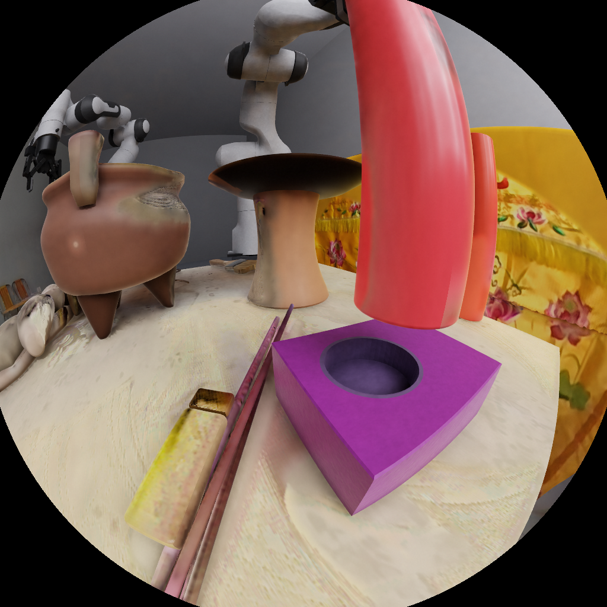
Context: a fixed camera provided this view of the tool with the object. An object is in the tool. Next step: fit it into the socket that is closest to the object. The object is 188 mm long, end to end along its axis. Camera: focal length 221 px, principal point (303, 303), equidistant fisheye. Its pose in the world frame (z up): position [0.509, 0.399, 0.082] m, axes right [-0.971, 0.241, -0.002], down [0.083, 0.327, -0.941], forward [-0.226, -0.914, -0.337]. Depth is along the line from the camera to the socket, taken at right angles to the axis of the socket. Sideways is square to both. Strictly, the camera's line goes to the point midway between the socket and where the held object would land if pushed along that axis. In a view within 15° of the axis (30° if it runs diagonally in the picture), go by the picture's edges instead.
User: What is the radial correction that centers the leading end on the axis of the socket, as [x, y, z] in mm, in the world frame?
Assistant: [6.5, -6.3, 0.0]

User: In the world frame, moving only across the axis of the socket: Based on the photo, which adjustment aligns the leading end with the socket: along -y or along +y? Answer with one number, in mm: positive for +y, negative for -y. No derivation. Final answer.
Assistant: -6.3

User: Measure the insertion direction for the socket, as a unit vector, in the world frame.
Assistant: [0.00, 0.00, -1.00]

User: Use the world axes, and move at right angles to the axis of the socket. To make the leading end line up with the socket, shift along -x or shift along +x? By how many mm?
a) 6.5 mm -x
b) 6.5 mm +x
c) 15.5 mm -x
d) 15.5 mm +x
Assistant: b

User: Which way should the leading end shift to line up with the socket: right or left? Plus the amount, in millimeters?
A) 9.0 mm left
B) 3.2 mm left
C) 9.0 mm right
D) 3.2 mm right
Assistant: A

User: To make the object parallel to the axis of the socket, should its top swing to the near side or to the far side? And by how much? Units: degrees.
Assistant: Near side, 1.3°
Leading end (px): (406, 308)
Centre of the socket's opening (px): (372, 361)
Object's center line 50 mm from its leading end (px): (413, 158)
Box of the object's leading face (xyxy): [353, 293, 457, 331]
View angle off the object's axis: 72.5°
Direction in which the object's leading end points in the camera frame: [-0.01, 0.95, 0.32]
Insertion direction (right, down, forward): [0.00, 0.94, 0.34]
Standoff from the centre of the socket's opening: 24.0 mm
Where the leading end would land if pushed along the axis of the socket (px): (394, 366)
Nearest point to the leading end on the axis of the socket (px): (380, 303)
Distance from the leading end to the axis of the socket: 9.0 mm
